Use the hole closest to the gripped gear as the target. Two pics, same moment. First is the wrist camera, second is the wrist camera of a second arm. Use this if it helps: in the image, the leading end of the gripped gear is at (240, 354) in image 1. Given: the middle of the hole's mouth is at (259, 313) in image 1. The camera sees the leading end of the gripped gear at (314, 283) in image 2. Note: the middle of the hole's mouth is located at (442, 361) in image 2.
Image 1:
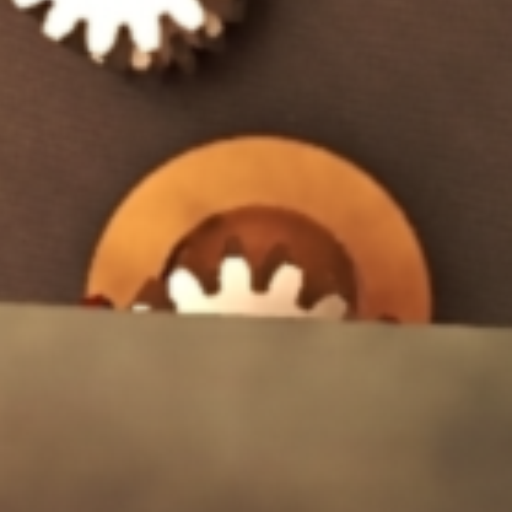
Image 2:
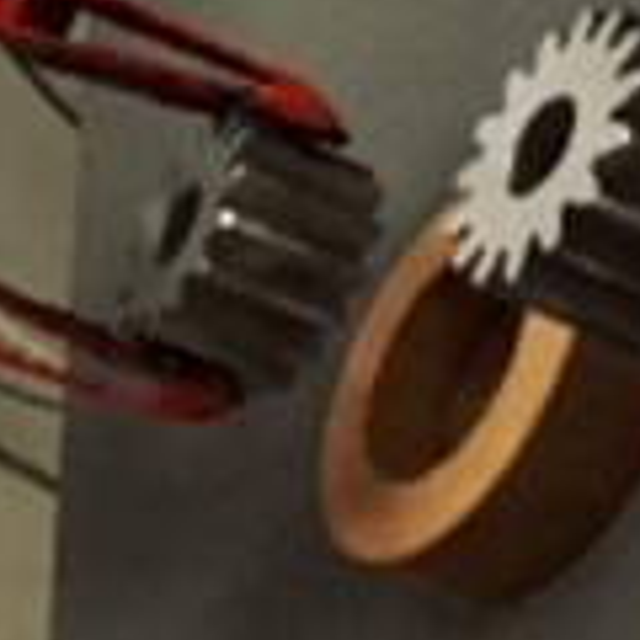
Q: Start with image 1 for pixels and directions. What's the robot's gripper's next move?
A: Move the gripped gear 4 mm right and 3 mm toward the top of the picture. Then guide it straight in.
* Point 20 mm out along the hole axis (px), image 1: (261, 333)
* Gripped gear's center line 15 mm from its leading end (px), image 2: (233, 248)
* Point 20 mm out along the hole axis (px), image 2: (336, 314)
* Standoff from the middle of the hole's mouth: 24 mm
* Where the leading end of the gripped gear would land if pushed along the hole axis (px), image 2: (443, 340)
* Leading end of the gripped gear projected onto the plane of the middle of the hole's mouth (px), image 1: (241, 327)
